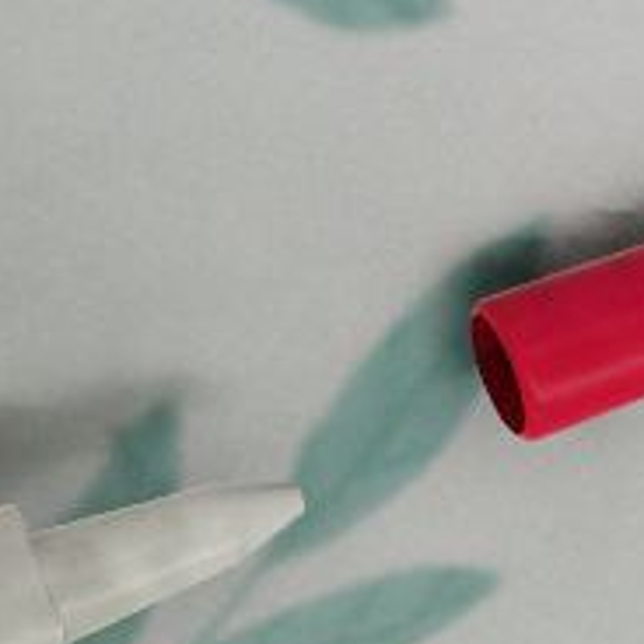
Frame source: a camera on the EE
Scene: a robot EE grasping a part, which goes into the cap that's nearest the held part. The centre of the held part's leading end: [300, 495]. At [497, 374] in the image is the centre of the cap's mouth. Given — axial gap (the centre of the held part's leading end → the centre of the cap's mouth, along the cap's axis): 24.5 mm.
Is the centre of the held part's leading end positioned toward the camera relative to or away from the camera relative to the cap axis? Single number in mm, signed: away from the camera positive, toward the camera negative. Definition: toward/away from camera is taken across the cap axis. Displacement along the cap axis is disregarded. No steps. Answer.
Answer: -7

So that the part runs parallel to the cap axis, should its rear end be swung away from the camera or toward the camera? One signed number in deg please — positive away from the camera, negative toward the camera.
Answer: 3
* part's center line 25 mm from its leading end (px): [55, 586]
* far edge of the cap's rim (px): [482, 380]
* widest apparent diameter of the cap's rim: 129 px
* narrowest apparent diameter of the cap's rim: 33 px
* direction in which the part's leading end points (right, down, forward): [0.92, -0.33, 0.22]
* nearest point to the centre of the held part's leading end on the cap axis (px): [275, 455]
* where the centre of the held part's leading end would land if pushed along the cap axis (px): [529, 410]
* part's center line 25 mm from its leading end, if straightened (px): [54, 586]
